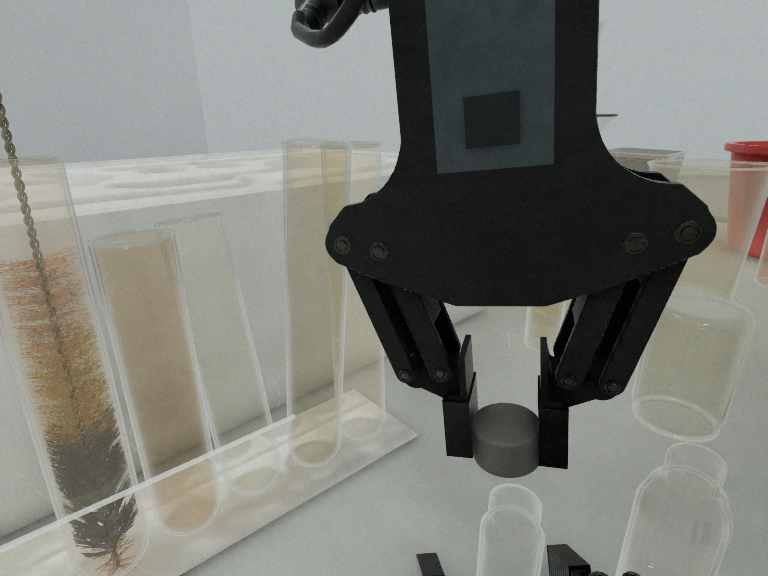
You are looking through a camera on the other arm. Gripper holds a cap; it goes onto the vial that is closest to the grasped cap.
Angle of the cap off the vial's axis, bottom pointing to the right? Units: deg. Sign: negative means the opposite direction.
5
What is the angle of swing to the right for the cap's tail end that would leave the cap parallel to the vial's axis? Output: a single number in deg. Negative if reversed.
5
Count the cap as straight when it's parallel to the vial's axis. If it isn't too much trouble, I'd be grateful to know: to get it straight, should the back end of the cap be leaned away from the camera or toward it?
Away
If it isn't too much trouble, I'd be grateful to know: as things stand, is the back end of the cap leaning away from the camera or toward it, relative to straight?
Toward
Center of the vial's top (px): (515, 498)
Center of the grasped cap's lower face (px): (506, 454)
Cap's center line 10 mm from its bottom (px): (506, 427)
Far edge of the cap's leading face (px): (509, 432)
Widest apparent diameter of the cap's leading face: 69 px
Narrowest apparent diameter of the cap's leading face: 46 px
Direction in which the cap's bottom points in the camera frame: [0.12, 0.92, 0.36]
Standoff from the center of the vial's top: 16 mm
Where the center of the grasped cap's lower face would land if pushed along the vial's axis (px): (502, 494)
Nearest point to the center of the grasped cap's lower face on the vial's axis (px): (519, 458)
